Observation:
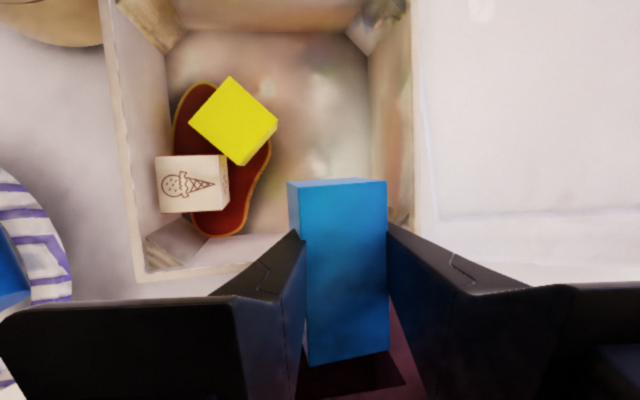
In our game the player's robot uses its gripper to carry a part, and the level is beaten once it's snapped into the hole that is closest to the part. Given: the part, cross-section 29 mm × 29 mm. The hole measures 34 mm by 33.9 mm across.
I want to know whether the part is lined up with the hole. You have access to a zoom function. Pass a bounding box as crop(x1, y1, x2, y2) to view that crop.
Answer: crop(150, 10, 540, 400)
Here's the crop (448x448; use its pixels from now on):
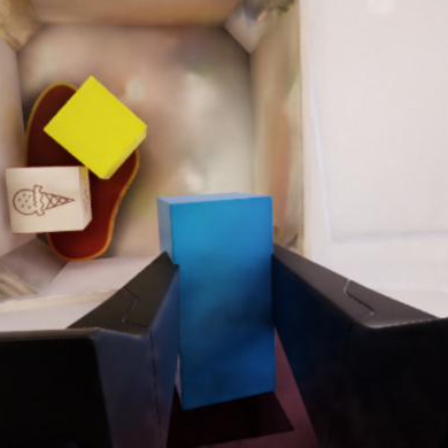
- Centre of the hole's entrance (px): [217, 396]
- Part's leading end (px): [216, 372]
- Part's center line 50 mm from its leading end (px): [209, 224]
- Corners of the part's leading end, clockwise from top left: [167, 357], [241, 343], [277, 390], [182, 411]
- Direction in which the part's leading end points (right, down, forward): [0.05, 0.99, 0.13]
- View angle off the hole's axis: 54°
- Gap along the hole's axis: 0.6 mm
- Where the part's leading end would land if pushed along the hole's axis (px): [216, 374]
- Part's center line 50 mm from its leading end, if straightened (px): [207, 224]
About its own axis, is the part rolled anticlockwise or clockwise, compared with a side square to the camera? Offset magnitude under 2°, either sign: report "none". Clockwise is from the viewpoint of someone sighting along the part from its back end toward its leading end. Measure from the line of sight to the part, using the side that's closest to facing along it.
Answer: Anticlockwise
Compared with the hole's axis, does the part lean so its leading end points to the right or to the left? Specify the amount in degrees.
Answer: Left, 1°
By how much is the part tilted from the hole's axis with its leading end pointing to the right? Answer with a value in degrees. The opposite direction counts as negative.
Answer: -1
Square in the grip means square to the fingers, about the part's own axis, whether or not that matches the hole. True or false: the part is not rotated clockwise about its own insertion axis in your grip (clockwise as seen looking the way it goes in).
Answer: True
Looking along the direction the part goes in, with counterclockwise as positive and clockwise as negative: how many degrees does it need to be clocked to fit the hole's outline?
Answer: -7°
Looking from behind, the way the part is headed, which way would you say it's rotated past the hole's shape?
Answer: Counterclockwise.
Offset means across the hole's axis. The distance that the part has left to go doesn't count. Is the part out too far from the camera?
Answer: Yes
